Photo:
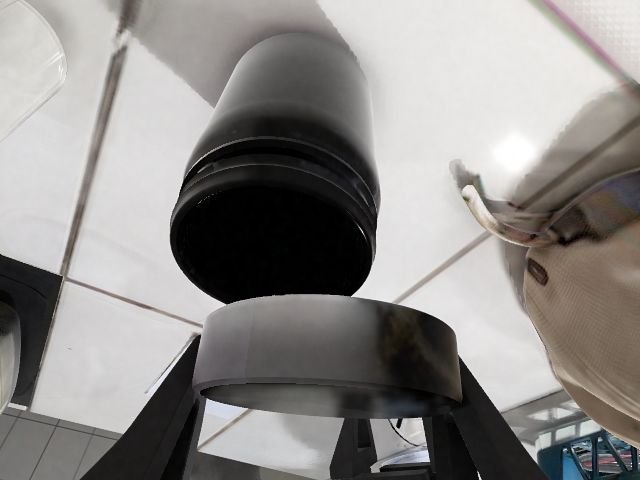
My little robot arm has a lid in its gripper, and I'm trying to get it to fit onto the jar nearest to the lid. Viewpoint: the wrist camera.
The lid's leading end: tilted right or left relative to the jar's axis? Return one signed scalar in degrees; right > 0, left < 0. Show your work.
Leading end at (328, 337)
10 mm back along its center line: (326, 376)
If it were straight, that would be at (326, 373)
The difference has a component of 0.8 px right
At about 3.95 px/mm, that's 0.8 / 3.95 = 0.2 mm
Its rear end leans asin(0.2 / 10) = 1° that way, so its leading end points left
Answer: -1
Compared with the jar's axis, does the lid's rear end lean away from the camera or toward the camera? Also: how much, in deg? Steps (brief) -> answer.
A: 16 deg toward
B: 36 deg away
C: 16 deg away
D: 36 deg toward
If it were straight, the lid would be seen about 59° from end-on
It's seen about 75° from end-on
Its rear end leans 75 - 59 = 16° away from the camera, so its leading end points toward the camera
Answer: C
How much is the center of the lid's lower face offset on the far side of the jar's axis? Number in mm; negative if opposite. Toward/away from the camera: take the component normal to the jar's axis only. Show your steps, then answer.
Leading end at (328, 337), jar at (271, 260)
Gap along the axis ≈ 18.6 mm
Pushed straight on, it lands at (330, 283)
Its miss has a component of 16.4 px away from the camera
Scale that way ≈ 2.2 px/mm
Offset = 16.4 / 2.2 = 7.5 mm
Answer: 7.5
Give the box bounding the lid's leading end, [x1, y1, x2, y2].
[204, 293, 455, 364]
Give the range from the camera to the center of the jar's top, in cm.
11.6 cm
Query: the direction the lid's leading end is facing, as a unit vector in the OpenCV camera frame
[0.06, -0.88, 0.48]
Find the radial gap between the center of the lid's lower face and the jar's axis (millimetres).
19.5 mm
